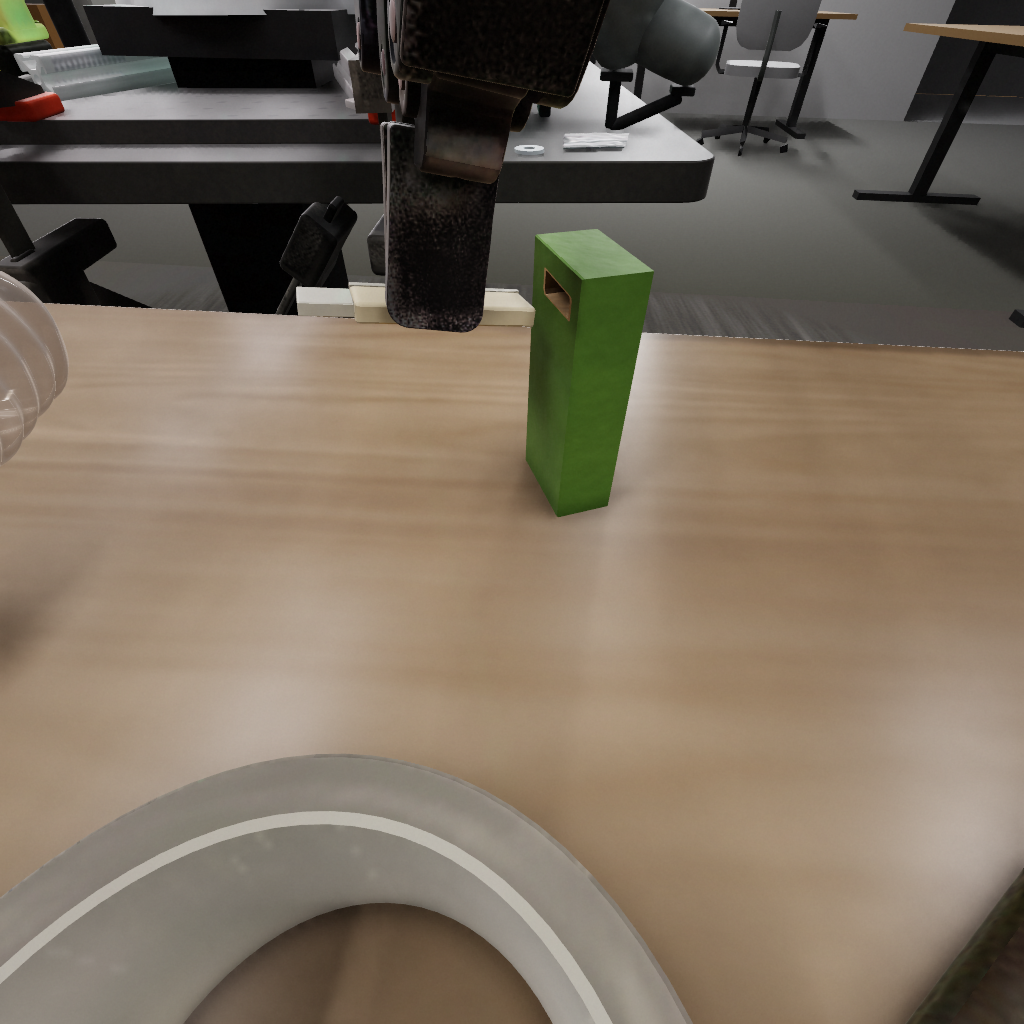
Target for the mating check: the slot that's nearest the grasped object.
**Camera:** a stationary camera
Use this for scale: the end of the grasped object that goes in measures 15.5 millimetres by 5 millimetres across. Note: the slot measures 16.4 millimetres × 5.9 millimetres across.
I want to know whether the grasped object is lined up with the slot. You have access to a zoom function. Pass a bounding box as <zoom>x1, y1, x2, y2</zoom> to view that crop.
<zoom>210, 60, 620, 470</zoom>
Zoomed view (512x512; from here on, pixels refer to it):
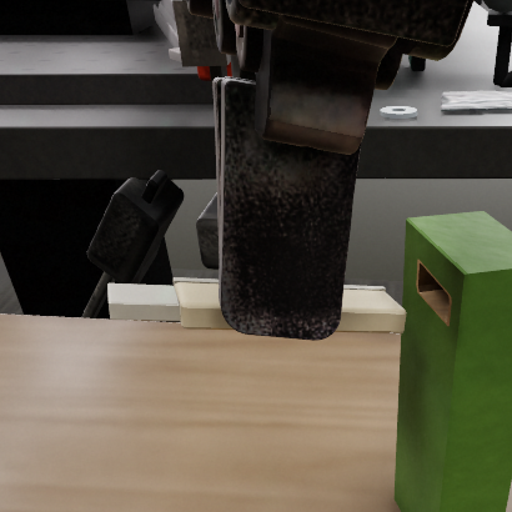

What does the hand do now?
Swing the grasped object's back end 8° toward the bottom of the picture and 3° away from the viewer, pivoting on its leading end. Twist it 6° clockwise, as seen from its back end. Move the grasped object 2 mm toward the top of the picture and 5 mm toward the viewer. Then guide it straight in.

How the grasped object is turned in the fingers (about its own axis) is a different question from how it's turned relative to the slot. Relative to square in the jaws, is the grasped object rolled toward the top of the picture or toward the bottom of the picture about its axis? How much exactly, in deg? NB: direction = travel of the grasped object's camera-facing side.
Up, 1°
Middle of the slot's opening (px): (433, 292)
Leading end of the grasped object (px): (394, 309)
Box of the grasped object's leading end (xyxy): [381, 287, 408, 331]
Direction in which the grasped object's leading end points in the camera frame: [0.94, -0.10, 0.33]
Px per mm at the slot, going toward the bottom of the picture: 5.3
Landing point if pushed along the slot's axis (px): (424, 305)
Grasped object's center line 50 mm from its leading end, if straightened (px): (147, 340)
